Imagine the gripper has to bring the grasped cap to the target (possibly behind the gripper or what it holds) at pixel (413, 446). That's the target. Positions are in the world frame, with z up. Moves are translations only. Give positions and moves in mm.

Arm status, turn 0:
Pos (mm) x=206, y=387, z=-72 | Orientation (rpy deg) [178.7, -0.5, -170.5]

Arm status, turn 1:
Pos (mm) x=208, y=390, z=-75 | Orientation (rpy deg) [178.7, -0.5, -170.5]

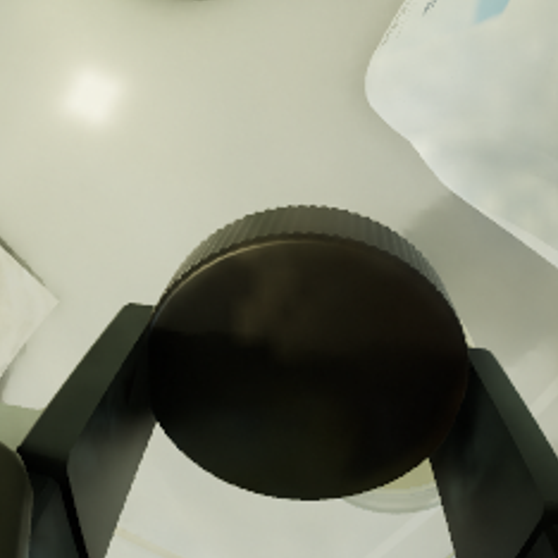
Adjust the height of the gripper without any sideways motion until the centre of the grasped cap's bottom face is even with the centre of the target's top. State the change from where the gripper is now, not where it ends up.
x=0, y=0, z=-7
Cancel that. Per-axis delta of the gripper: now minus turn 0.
x=2, y=3, z=-3
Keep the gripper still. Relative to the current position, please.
x=0, y=0, z=0
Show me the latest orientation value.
[178.7, -0.5, -170.5]
